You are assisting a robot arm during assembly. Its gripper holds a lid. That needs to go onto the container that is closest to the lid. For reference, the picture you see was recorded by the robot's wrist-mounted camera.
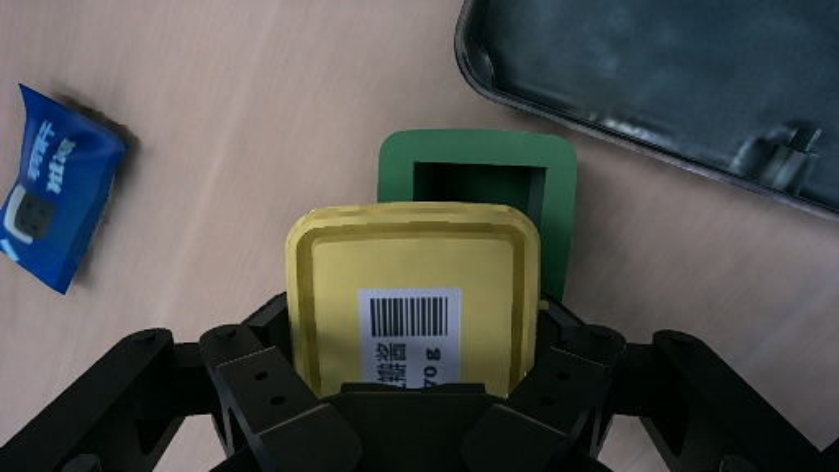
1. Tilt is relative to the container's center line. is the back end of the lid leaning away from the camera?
no

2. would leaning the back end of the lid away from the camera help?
yes

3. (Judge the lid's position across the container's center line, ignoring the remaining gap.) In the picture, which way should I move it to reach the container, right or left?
right

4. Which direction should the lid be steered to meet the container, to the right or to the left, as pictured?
It should be steered to the right.

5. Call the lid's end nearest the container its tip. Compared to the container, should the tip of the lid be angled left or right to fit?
Right.

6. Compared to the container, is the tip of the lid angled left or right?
Left.

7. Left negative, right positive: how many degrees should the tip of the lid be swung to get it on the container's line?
10°

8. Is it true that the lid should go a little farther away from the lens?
No

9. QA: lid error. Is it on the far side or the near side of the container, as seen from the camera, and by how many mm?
Far side, 23.3 mm
